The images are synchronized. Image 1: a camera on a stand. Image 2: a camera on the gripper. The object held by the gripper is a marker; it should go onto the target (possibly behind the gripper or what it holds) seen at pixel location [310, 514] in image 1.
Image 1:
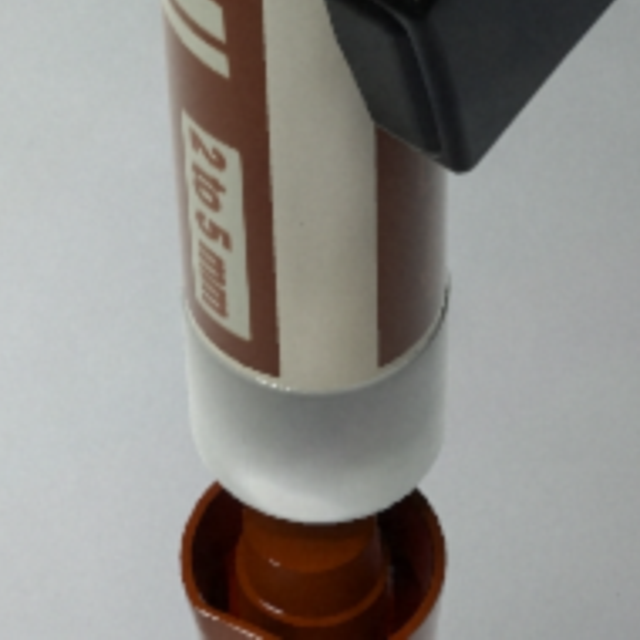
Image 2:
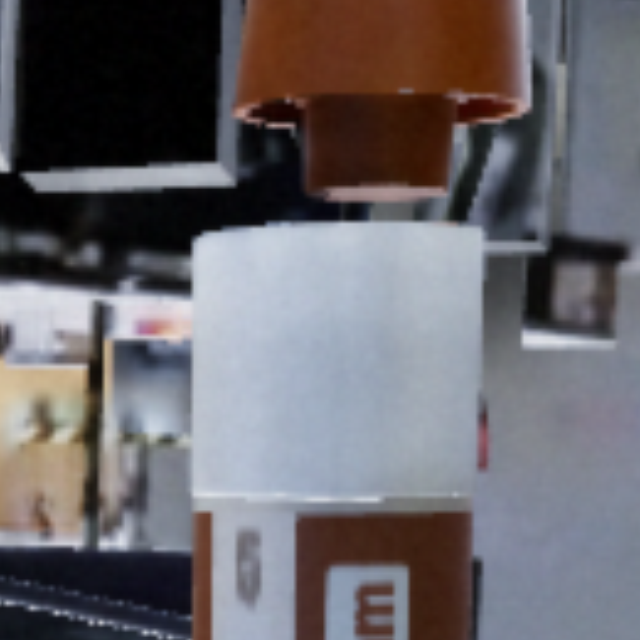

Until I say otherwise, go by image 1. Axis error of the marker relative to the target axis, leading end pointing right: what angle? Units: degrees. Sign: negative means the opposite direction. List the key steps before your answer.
Leading end at (318, 415)
30 mm back along its center line: (310, 159)
If it were straight, that would be at (303, 153)
The difference has a component of 5.8 px right
At about 15.78 px/mm, that's 5.8 / 15.78 = 0.4 mm
Its rear end leans asin(0.4 / 30) = 1° that way, so its leading end points left
Final answer: -1
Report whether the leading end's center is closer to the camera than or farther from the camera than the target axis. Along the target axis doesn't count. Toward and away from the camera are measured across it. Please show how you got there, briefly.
Image 1: leading end at (318, 415), target at (310, 514)
Image 2: leading end at (337, 233), target at (376, 193)
Let g be the gap along the axis, d the offset away from image 1's camera, and s the offset to the right in image 1
s ≈ 1.0 mm
In image 1 it looks 6.8 mm out along the axis: 0.54 g + 0.84 d = 6.8
In image 2 it looks 2.4 mm out along the axis: 1.0 g - 0.08 d - 0.05 s = 2.4
Solving: g = 2.9 mm, d = 6.2 mm
Final answer: Farther
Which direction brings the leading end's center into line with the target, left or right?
Left
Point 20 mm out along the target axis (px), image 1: (299, 349)
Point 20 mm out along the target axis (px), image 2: (363, 502)
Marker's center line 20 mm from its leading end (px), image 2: (330, 549)
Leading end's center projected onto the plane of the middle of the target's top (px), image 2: (339, 184)
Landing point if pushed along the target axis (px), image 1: (320, 439)
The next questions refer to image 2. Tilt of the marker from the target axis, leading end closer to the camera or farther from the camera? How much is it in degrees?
0°
